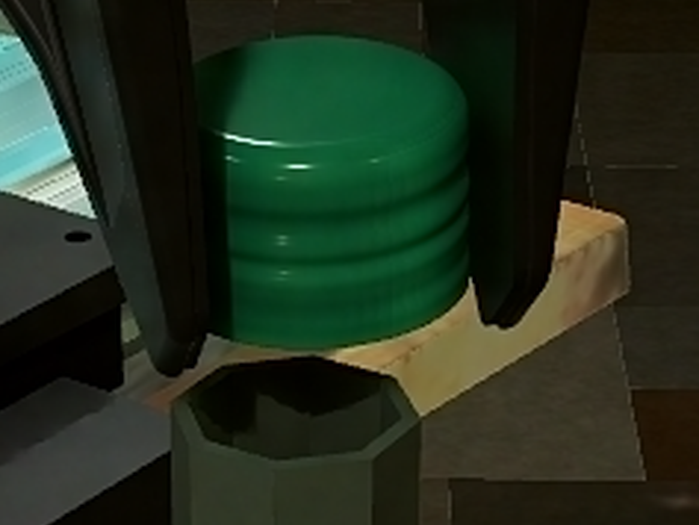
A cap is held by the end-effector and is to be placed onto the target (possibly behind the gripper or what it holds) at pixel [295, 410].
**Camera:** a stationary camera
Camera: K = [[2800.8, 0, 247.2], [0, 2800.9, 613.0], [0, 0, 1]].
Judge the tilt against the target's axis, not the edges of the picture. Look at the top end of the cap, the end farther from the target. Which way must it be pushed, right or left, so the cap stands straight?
Right
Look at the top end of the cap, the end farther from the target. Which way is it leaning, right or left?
Left
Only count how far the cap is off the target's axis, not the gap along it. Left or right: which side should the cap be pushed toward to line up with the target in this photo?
left
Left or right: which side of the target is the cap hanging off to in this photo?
right
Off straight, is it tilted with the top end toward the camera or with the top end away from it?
Top toward
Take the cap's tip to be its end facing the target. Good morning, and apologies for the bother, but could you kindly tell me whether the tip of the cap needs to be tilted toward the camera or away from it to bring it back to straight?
Toward
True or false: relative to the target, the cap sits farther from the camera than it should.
True
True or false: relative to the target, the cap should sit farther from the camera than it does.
False
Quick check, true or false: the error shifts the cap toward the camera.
False
